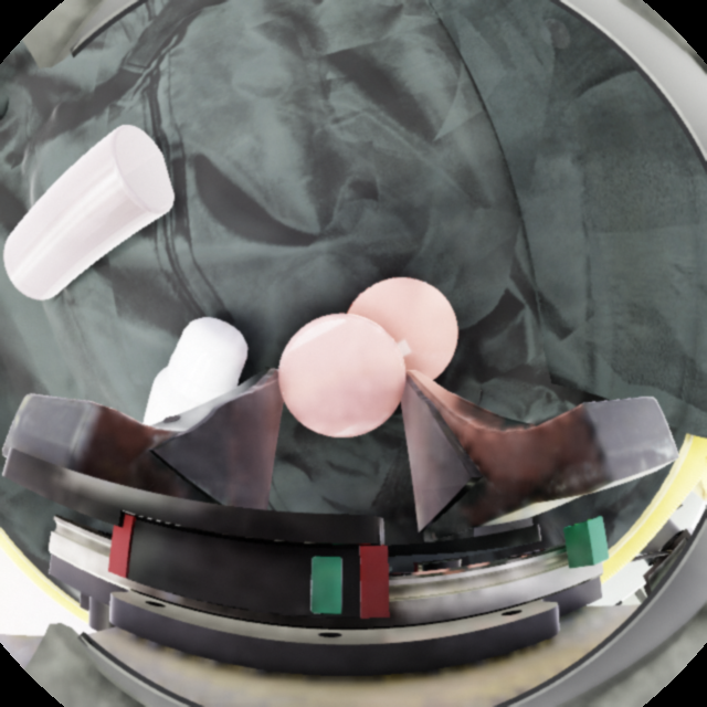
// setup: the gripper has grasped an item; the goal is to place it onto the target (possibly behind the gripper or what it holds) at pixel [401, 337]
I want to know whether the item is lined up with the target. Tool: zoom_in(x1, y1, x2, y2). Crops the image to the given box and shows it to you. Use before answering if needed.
zoom_in(130, 180, 460, 510)
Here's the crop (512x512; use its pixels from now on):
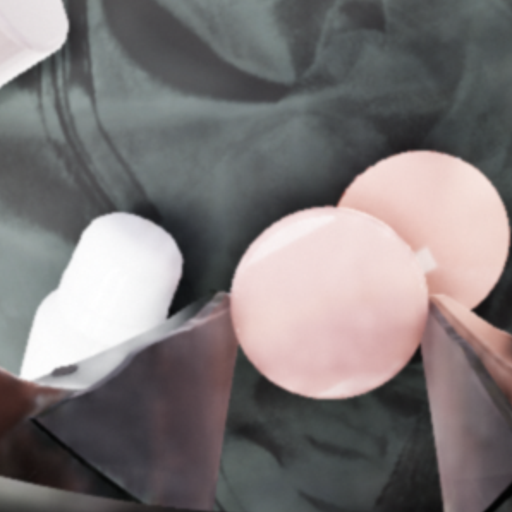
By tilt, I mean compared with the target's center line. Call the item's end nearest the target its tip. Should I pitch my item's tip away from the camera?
No.
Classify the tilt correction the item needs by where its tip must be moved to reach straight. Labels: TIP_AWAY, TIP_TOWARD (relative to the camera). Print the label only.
TIP_TOWARD
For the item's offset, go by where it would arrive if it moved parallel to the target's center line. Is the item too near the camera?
No
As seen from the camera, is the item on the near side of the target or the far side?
far
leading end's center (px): (329, 302)
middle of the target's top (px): (422, 244)
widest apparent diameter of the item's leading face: 189 px
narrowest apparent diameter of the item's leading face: 181 px
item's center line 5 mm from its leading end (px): (329, 307)
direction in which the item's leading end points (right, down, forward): [-0.04, -0.20, 0.98]
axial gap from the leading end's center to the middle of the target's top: 8 mm
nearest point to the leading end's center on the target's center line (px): (427, 251)
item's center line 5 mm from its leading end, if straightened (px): (329, 309)
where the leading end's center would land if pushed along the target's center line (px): (329, 293)
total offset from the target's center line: 32 mm
